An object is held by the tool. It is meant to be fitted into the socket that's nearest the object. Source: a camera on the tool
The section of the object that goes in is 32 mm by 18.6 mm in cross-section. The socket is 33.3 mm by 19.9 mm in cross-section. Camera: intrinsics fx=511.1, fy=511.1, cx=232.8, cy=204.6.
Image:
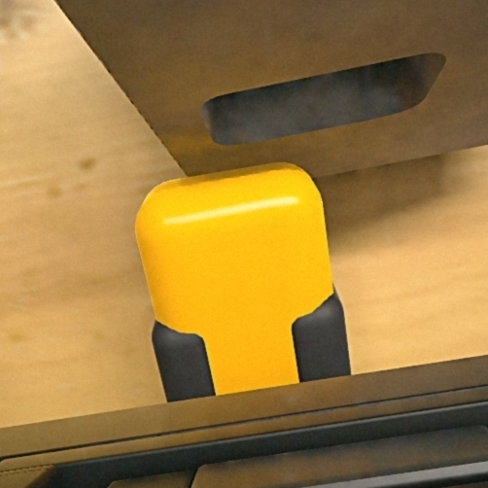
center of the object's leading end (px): [222, 176]
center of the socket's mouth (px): [318, 106]
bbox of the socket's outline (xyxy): [194, 47, 455, 150]
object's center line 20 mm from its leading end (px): [242, 287]
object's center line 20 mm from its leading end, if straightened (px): [242, 301]
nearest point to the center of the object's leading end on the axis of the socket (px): [325, 140]
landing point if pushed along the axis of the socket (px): [217, 146]

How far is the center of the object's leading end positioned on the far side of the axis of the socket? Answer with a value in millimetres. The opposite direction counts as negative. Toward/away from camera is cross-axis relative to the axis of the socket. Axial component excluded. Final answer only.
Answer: 8

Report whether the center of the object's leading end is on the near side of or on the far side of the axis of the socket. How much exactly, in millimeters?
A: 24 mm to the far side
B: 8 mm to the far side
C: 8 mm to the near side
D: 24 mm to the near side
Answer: B

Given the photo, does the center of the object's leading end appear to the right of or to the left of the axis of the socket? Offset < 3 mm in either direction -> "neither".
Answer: left

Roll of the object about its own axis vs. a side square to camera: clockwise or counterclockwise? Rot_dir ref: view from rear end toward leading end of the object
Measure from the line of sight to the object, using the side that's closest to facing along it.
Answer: counterclockwise

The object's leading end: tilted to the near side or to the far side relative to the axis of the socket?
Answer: near side

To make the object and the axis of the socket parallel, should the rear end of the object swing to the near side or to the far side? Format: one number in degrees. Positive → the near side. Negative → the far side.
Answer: 31

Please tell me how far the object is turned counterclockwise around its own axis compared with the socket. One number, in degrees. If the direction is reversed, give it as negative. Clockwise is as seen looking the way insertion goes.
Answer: -2

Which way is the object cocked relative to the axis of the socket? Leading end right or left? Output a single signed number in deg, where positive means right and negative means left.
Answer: 2
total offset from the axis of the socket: 18 mm
